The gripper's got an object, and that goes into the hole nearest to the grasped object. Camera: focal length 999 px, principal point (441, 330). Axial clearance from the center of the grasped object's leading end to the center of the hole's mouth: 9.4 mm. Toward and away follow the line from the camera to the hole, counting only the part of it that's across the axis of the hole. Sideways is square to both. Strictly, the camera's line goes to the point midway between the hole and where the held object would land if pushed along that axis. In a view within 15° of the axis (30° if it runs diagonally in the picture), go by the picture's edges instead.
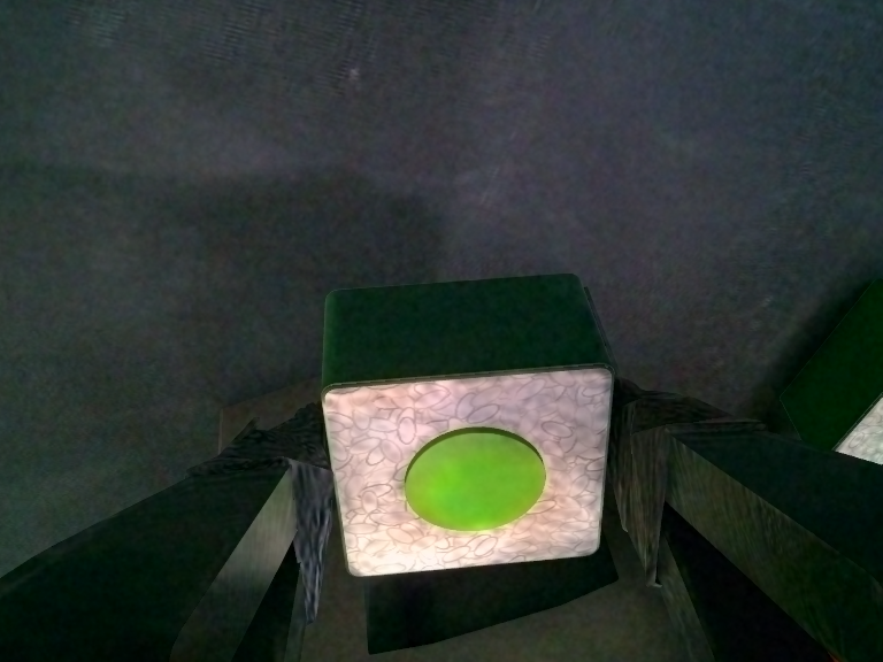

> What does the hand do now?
Swing the object's back end 17° left, pivoting on its leading end. Shift the object 1.2 mm left and 1.2 mm towards the camera. Then push it straight in.

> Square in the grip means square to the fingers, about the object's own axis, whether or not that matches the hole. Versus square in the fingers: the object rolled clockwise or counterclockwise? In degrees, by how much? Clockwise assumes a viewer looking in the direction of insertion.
Counterclockwise, 1°

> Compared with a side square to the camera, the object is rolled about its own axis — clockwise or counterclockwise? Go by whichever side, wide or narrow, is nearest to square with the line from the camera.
Counterclockwise

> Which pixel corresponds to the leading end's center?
(466, 513)

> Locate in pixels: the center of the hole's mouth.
(479, 555)

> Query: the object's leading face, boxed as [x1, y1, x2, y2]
[347, 455, 598, 579]

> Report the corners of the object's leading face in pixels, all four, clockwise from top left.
(347, 474), (571, 455), (598, 556), (348, 579)

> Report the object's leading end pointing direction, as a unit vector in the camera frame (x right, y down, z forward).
[0.04, 0.79, 0.61]

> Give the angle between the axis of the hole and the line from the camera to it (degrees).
36°

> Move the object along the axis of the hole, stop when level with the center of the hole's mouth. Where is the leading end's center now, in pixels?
(483, 546)

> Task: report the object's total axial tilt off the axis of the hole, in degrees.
17°
